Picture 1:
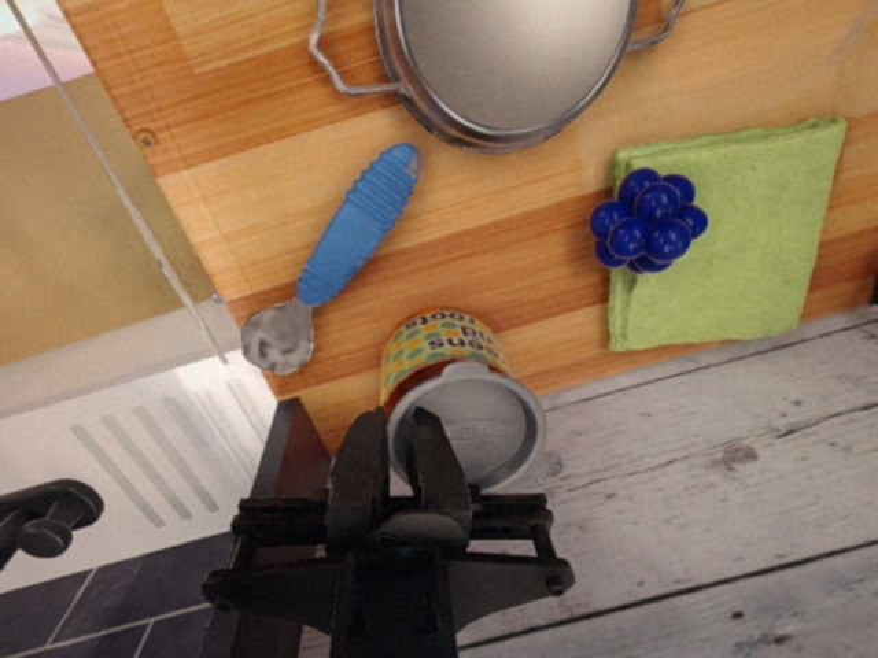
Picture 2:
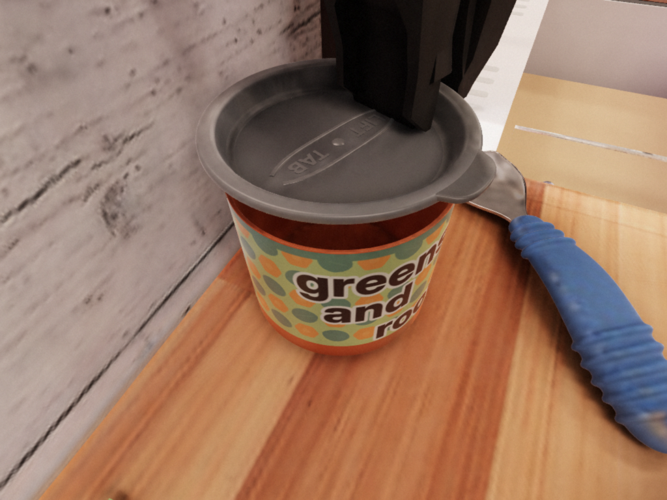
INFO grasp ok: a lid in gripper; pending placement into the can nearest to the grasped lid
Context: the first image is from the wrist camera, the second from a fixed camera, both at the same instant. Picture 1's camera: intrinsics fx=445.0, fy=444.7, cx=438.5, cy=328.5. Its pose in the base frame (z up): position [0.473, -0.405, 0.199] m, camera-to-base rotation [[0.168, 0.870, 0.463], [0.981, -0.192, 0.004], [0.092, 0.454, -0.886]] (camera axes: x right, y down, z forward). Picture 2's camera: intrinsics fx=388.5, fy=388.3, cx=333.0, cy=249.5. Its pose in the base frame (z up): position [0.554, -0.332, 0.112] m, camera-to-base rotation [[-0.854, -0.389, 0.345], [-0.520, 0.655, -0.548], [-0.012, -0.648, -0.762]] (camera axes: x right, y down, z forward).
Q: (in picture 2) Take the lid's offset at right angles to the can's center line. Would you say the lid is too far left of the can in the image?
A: Yes

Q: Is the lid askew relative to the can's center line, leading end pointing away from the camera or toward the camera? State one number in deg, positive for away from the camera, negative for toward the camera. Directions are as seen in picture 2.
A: 0

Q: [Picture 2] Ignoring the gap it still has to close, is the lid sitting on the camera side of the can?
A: Yes
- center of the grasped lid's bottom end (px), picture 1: (464, 430)
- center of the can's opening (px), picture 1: (453, 420)
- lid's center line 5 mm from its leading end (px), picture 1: (465, 438)
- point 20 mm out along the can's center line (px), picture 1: (459, 453)
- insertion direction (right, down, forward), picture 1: [-0.09, -0.45, 0.89]
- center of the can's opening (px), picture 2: (341, 164)
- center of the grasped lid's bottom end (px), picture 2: (338, 143)
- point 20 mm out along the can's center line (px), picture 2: (341, 93)
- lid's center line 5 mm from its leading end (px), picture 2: (338, 125)
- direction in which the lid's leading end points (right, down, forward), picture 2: [0.00, 0.65, 0.76]
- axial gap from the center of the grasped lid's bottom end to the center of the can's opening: 9 mm
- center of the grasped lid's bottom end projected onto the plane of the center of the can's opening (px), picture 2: (338, 172)
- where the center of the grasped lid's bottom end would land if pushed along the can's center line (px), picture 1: (461, 416)

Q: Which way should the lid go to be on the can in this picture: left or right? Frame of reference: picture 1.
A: left

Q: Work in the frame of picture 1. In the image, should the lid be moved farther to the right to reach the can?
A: No
